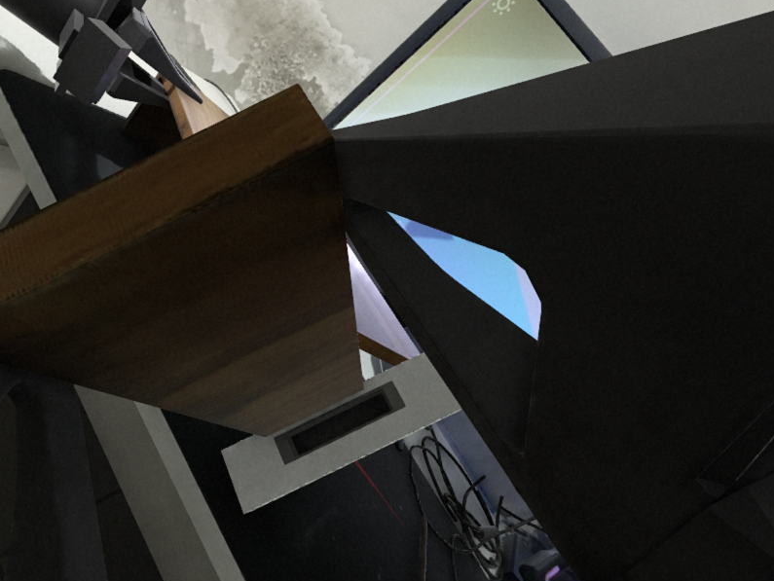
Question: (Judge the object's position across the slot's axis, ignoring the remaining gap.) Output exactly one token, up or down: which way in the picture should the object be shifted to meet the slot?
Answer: down
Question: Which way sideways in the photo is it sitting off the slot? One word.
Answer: left
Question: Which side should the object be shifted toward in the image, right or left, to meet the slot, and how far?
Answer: Right, 15.9 mm
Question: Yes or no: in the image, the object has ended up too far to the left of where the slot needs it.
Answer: Yes
